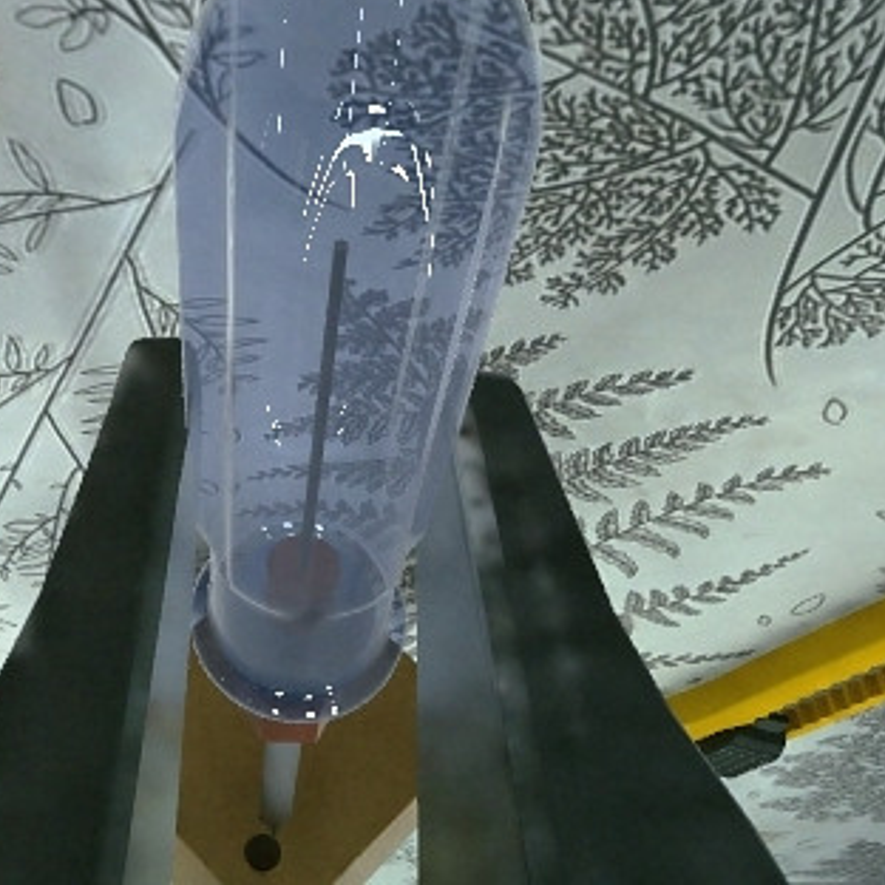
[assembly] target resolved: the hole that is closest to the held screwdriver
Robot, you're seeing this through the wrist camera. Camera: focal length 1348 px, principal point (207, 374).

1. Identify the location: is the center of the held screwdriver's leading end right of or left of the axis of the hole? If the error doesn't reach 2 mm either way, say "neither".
neither
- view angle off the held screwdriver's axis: 14.0°
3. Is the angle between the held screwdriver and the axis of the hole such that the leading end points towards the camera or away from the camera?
away
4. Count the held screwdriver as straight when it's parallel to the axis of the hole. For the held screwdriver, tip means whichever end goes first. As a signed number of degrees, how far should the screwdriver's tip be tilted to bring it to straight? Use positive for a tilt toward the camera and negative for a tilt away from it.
+2.1°
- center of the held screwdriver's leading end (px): (273, 826)
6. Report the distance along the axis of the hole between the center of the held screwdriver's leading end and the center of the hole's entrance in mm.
Unclear from nearly end-on: about 0 to 10 mm. A side view would help.
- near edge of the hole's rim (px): (259, 871)
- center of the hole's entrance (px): (262, 852)
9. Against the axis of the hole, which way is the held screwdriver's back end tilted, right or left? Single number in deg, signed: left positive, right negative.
0.7
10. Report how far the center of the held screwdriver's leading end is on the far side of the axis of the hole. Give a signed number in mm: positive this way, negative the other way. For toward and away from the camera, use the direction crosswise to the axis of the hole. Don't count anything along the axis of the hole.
2
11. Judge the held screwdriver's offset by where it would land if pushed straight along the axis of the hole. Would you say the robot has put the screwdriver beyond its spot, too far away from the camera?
Yes
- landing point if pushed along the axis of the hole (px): (271, 839)
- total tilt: 2.2°
